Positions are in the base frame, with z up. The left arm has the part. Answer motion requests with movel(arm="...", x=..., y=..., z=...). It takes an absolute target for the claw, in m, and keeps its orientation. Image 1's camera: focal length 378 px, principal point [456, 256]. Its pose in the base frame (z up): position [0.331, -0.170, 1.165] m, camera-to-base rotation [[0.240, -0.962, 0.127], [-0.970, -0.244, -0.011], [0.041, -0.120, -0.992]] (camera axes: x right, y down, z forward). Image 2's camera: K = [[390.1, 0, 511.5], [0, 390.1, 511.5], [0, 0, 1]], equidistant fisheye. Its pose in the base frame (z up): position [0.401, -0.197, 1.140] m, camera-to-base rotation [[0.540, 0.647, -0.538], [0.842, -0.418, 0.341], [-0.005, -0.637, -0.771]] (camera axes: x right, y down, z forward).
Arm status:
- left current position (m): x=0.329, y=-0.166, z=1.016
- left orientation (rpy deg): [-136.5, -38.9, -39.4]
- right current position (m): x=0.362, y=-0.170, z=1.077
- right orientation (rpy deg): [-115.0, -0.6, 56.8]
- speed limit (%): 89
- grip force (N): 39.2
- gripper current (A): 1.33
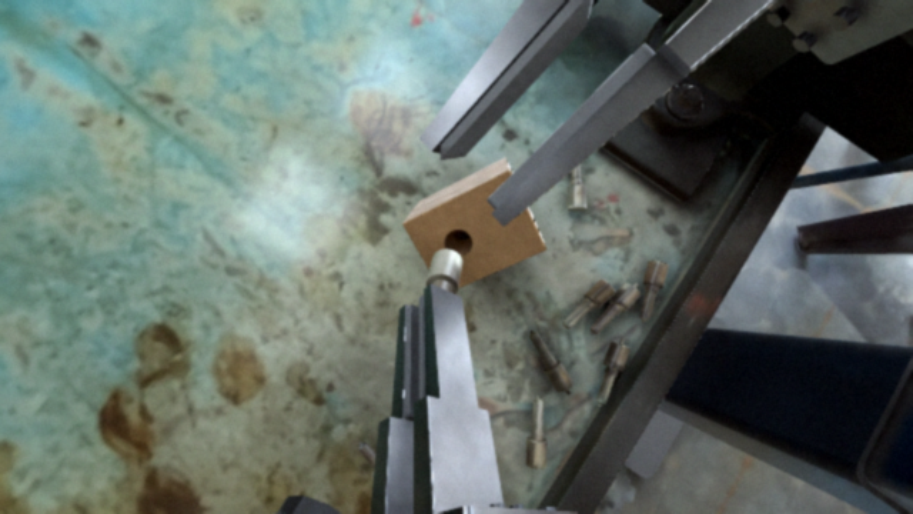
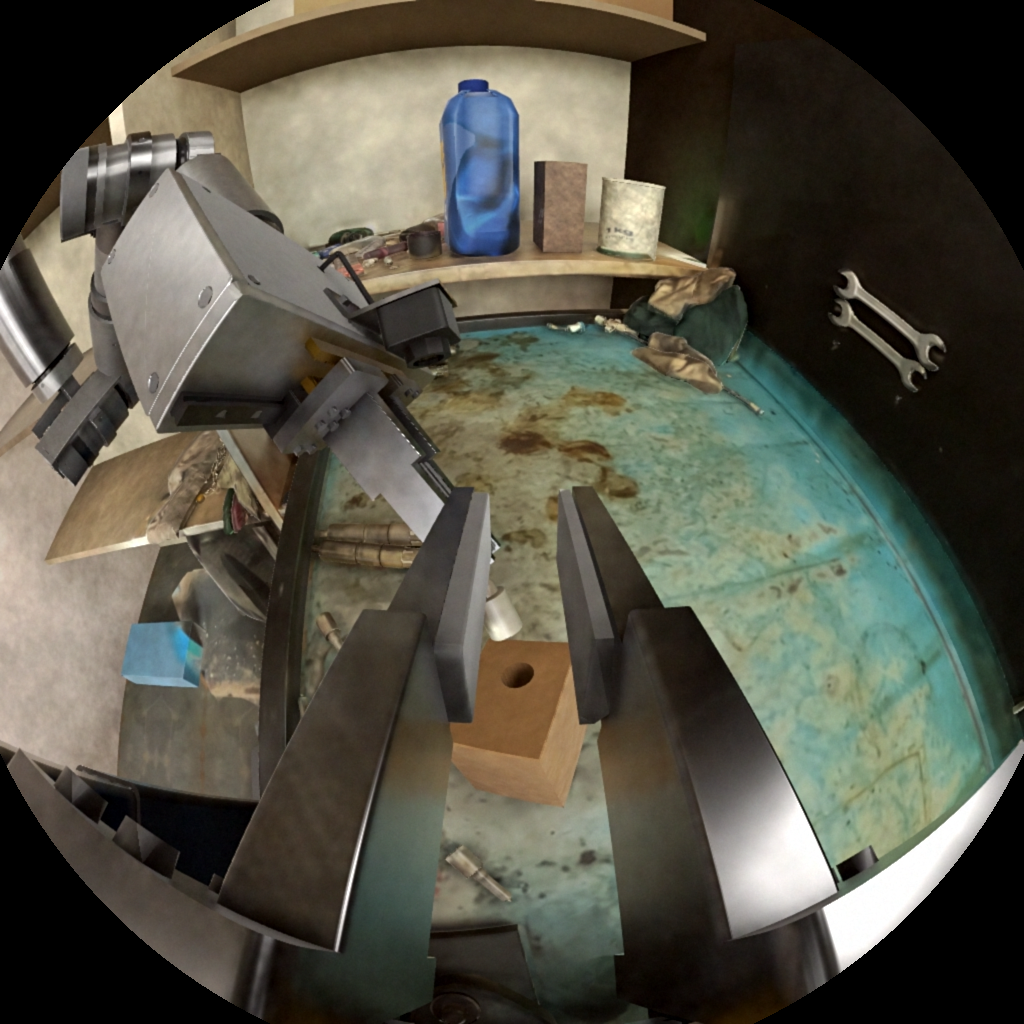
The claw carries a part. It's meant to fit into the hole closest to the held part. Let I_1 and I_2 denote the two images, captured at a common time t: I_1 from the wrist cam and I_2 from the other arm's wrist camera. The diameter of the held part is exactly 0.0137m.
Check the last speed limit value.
89%
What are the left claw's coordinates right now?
x=0.329, y=-0.166, z=1.016
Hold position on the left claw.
movel(arm="left", x=0.329, y=-0.166, z=1.016)
